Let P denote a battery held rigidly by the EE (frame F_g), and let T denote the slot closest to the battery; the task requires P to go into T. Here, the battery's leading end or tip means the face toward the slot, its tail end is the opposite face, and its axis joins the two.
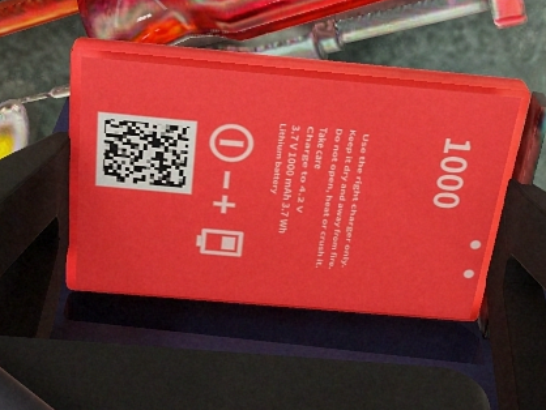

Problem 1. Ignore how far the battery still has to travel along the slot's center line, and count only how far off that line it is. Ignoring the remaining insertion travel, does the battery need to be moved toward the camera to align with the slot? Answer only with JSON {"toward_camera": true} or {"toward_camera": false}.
{"toward_camera": false}
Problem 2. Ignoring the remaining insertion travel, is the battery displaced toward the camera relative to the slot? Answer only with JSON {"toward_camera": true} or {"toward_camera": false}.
{"toward_camera": true}
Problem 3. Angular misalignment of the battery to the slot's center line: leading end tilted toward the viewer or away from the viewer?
toward
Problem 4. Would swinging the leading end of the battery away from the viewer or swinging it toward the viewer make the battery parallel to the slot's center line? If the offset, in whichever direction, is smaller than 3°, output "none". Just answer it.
away
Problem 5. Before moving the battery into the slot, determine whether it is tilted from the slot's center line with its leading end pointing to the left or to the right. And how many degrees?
1° right
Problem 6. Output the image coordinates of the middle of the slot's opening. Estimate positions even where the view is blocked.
(278, 322)
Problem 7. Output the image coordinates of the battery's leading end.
(284, 306)
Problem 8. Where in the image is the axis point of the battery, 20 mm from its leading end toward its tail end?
(298, 200)
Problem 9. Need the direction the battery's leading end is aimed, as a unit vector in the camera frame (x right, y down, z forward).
[-0.14, 0.87, 0.47]
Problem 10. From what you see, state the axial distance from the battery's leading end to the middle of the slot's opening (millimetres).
7.3
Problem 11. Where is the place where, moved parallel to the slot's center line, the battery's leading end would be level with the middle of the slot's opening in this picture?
(279, 339)
